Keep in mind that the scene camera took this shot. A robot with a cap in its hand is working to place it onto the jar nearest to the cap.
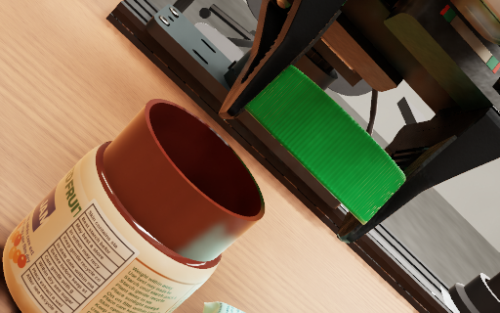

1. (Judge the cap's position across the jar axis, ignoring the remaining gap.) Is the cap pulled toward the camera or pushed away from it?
pushed
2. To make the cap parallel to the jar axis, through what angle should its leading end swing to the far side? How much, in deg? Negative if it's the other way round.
15
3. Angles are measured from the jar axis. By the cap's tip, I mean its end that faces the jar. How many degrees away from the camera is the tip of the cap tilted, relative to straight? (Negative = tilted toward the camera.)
-15°
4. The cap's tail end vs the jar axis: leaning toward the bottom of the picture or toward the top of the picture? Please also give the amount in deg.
Up, 2°
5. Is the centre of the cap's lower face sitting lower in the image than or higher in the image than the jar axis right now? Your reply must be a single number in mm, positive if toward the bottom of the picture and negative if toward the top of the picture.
27
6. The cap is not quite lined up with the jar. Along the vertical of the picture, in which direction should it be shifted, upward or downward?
Upward
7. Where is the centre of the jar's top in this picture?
(207, 158)
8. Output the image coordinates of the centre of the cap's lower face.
(302, 164)
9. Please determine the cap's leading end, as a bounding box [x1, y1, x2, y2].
[241, 105, 364, 225]
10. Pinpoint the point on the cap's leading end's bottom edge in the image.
(363, 224)
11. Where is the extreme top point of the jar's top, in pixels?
(151, 98)
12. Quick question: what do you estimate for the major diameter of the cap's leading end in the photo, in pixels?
172 px
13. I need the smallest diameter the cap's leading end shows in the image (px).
3 px
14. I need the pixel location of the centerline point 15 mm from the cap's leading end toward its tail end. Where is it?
(328, 137)
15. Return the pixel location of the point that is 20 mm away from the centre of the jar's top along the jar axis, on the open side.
(245, 120)
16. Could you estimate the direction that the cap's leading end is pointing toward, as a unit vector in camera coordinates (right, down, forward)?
[-0.70, 0.71, 0.04]
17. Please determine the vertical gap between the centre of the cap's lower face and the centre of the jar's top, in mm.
15 mm
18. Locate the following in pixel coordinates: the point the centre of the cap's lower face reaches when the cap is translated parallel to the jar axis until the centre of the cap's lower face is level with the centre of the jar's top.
(275, 189)
